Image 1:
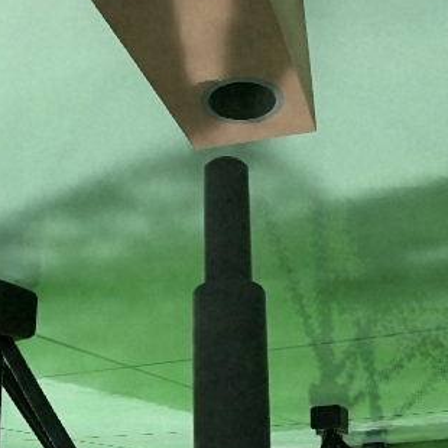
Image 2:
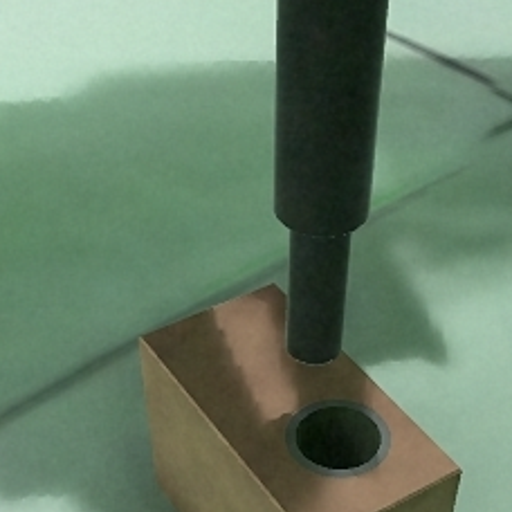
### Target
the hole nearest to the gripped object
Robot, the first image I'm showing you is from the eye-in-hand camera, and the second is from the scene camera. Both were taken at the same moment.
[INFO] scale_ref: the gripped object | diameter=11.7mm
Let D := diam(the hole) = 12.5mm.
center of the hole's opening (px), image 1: [242, 101]
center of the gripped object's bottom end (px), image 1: [225, 165]
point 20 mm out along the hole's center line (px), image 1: [245, 195]
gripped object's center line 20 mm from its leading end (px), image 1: [228, 274]
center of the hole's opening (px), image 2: [338, 437]
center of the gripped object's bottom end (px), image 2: [314, 349]
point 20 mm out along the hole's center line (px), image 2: [345, 334]
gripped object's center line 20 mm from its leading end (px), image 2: [320, 229]
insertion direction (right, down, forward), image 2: [-0.03, 0.64, 0.77]
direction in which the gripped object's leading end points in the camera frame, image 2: [-0.04, 0.64, 0.77]
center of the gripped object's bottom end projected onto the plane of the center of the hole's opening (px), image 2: [310, 427]
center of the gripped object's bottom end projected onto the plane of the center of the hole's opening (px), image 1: [224, 92]
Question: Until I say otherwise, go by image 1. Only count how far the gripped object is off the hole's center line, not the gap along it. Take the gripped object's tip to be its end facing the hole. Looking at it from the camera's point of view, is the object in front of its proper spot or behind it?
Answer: front
